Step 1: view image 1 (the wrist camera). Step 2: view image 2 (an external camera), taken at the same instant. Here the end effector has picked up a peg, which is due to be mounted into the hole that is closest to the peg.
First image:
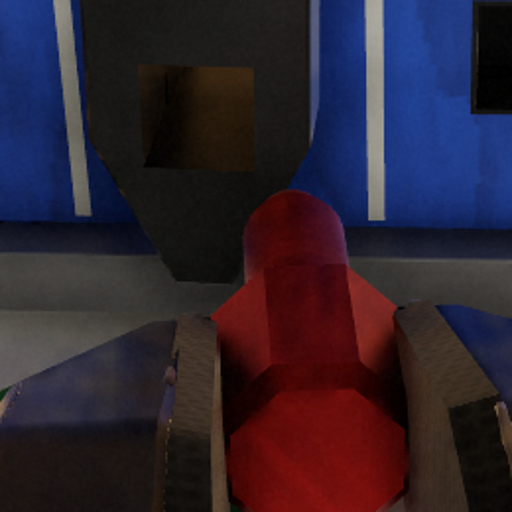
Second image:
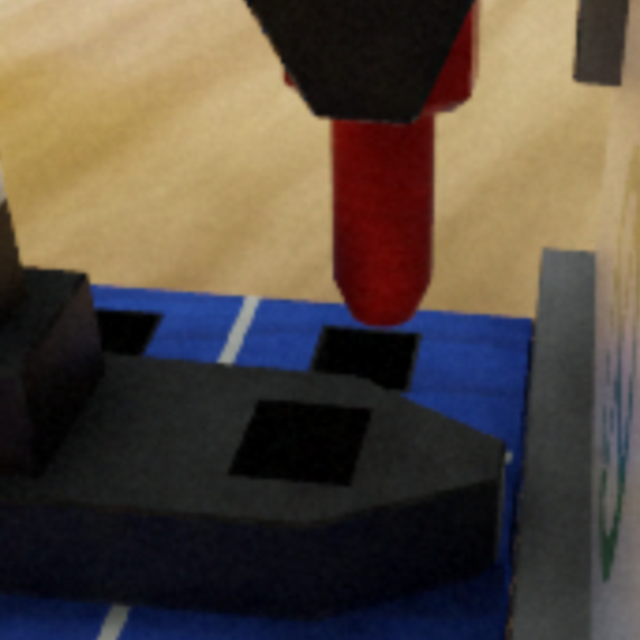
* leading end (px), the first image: [291, 216]
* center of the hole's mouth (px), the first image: [197, 118]
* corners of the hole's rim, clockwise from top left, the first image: [137, 64], [253, 67], [255, 172], [142, 167]
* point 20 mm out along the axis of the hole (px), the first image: [148, 272]
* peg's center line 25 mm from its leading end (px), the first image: [315, 440]
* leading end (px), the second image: [382, 315]
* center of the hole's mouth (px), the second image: [302, 441]
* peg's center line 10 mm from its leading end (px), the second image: [383, 173]
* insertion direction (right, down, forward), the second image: [-0.09, 0.81, 0.57]
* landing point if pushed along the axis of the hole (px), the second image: [384, 382]
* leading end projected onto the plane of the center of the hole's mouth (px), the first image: [299, 175]

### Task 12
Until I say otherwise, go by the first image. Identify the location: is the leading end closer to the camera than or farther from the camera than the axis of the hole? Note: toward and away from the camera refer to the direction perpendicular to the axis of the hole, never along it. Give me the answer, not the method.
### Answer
farther

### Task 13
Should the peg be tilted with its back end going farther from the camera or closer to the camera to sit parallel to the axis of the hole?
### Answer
farther

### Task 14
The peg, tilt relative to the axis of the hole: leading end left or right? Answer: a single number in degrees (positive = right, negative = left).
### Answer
-8.1

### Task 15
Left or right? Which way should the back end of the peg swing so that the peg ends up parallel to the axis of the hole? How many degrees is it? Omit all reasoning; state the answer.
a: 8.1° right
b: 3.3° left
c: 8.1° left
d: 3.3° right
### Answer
c

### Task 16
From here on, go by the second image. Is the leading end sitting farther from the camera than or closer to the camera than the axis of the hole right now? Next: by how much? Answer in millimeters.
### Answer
farther, 5.7 mm
